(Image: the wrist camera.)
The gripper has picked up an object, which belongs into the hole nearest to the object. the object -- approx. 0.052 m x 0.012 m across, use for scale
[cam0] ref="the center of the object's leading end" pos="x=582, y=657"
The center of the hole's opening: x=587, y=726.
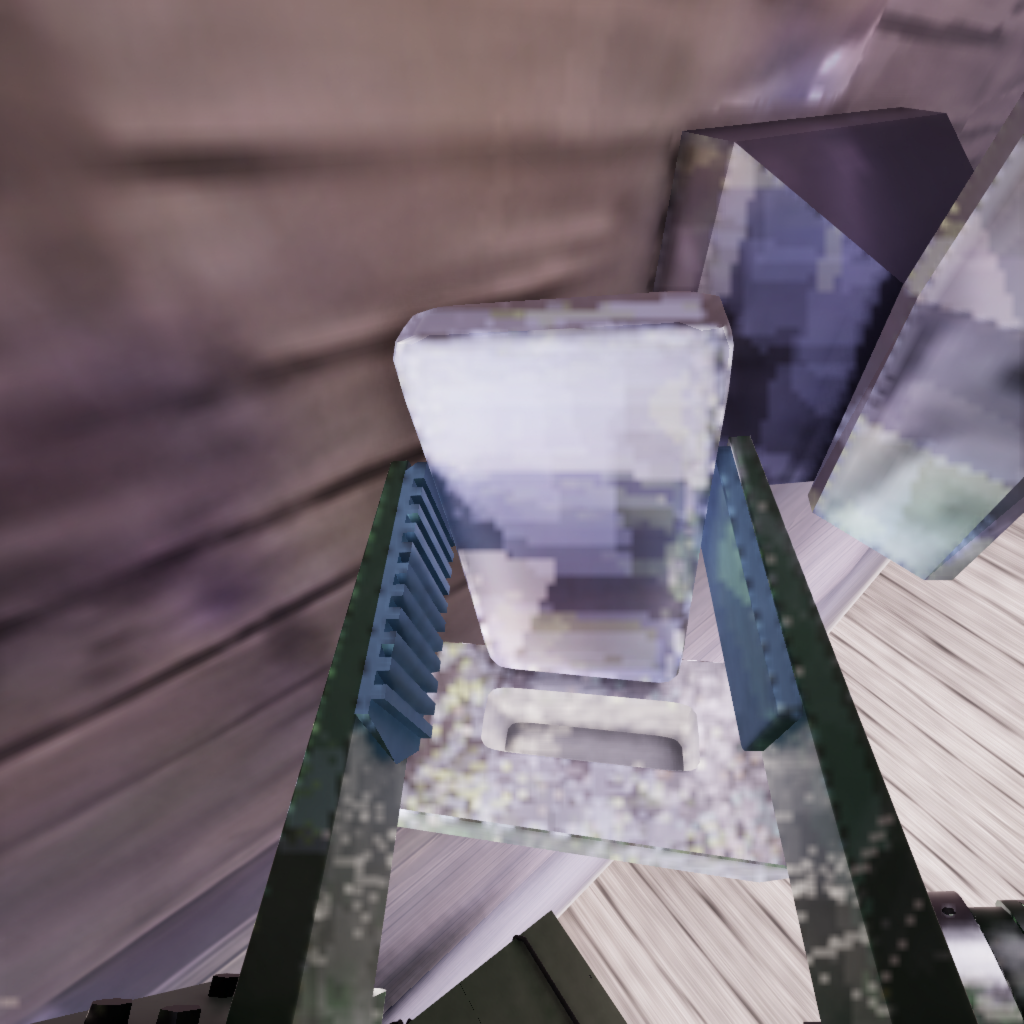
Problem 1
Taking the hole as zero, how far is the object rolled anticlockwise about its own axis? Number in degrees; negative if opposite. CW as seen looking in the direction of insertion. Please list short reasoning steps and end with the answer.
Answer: Across its leading end, its midline runs from x=498, y=650 to x=672, y=666
Matched to the hole, that would run from x=498, y=651 to x=672, y=664
So it's rolled about 1° clockwise
Answer: -1

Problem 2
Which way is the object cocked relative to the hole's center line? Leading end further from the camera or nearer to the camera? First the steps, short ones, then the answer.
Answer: Leading end at x=582, y=657
50 mm back along its center line: x=572, y=538
If it were straight, that would be at x=571, y=567
The difference has a component of 29.5 px further from the camera
At about 4.02 px/mm, that's 29.5 / 4.02 = 7.3 mm
Its back end leans asin(7.3 / 50) = 8° that way, so its leading end points nearer to the camera
Answer: nearer

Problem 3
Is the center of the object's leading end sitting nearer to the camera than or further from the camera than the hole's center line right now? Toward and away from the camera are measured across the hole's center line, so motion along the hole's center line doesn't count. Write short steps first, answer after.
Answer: Leading end at x=582, y=657, hole at x=587, y=726
Gap along the axis ≈ 4.2 mm
Pushed straight in, it lands at x=583, y=663
Its miss has a component of 63.3 px further from the camera
Scale that way ≈ 3.64 px/mm
Offset = 63.3 / 3.64 = 17.4 mm
Answer: further

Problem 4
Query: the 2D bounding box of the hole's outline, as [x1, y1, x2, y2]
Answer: [478, 685, 701, 774]

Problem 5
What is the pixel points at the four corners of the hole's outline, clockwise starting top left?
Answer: x=488, y=685, x=696, y=704, x=701, y=774, x=478, y=748

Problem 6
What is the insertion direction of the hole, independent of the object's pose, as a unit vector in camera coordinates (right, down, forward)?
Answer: [0.15, 0.60, 0.79]

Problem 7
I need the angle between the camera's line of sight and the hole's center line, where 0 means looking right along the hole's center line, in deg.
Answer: 15°

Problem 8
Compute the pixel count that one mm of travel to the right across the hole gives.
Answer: 3.7

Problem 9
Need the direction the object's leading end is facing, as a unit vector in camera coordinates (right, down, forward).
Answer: [0.14, 0.71, 0.69]

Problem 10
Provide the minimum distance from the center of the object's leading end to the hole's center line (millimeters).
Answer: 17.4 mm

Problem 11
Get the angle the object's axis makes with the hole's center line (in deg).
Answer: 8°
